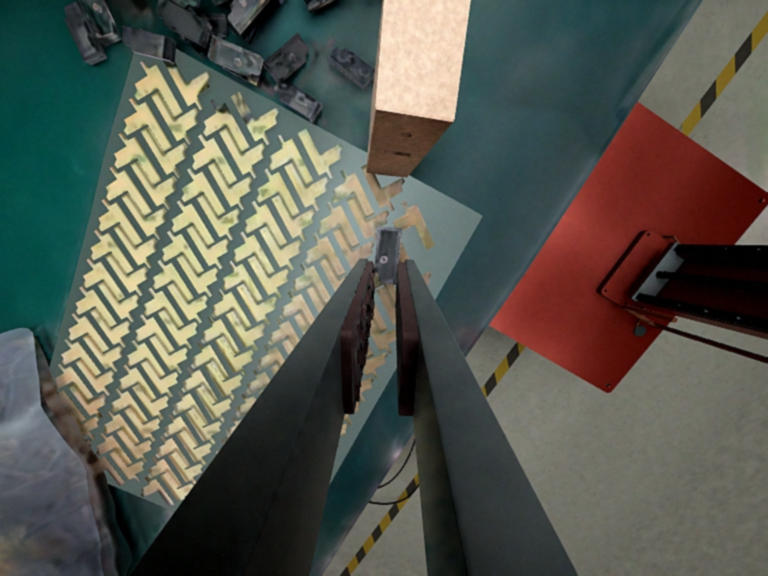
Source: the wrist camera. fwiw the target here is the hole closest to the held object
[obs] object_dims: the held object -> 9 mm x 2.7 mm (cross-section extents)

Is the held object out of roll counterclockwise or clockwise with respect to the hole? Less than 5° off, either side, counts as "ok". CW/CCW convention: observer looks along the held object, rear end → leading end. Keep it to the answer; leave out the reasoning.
Counterclockwise
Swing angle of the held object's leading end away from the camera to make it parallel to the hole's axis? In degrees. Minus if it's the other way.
0
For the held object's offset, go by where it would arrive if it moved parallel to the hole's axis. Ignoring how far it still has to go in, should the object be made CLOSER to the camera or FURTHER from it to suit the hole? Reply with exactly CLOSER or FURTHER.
FURTHER
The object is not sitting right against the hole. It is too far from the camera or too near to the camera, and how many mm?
Too near to the camera, by 3.1 mm.
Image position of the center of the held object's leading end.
(389, 227)
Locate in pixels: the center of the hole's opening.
(397, 153)
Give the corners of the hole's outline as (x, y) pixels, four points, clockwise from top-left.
(384, 149), (411, 153), (409, 156), (383, 153)
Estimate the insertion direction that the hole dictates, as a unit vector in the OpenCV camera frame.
[0.10, -0.98, -0.19]
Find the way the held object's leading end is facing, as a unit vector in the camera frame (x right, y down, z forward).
[0.09, -0.98, -0.18]
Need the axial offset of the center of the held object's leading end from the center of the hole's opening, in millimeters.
26.0
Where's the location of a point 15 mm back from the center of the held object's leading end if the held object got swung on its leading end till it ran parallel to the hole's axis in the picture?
(385, 267)
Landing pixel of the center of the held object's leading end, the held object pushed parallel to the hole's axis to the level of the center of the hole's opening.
(397, 150)
